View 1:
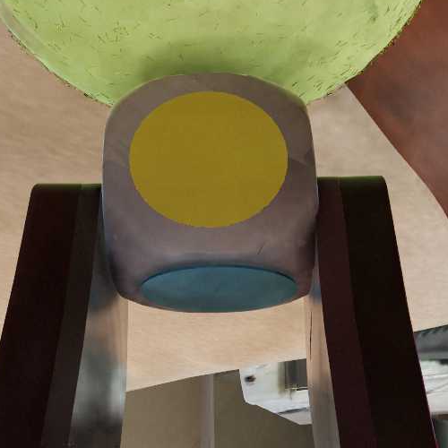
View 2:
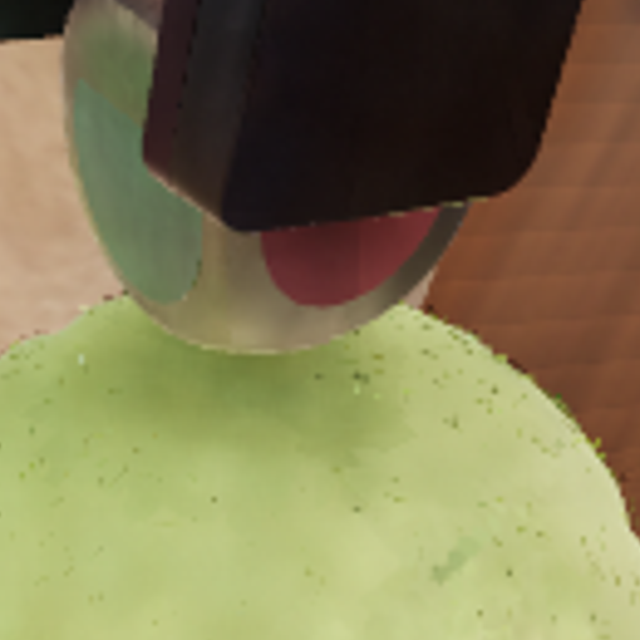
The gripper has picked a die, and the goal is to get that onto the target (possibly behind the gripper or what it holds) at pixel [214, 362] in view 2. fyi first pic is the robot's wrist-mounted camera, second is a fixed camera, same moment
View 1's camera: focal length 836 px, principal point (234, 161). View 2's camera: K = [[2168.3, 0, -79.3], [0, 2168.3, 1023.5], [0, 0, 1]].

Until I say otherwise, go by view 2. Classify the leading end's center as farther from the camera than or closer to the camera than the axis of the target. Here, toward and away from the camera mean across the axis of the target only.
Farther
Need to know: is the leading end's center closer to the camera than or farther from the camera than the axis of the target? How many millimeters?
1.7 mm farther
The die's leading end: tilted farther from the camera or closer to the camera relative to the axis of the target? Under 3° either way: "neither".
neither
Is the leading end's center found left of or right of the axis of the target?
Right
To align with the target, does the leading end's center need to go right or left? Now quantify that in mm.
3.3 mm left
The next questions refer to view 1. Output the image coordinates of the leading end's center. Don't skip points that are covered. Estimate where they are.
(209, 116)
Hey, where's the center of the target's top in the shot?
(207, 88)
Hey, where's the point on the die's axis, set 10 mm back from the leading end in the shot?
(211, 201)
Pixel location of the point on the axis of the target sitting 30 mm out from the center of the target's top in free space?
(211, 346)
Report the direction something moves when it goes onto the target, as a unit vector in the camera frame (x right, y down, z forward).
[-0.03, -0.88, 0.47]
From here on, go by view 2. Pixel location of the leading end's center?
(263, 262)
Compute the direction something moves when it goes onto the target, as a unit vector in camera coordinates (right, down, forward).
[0.14, 0.62, 0.77]
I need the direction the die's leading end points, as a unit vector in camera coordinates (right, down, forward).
[0.15, 0.61, 0.78]
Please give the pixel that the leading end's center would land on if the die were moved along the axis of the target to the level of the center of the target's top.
(264, 343)
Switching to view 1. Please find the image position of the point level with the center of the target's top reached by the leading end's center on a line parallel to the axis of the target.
(209, 70)
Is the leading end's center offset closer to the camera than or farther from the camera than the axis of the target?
Closer
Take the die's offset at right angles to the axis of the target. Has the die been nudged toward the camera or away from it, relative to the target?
Toward it
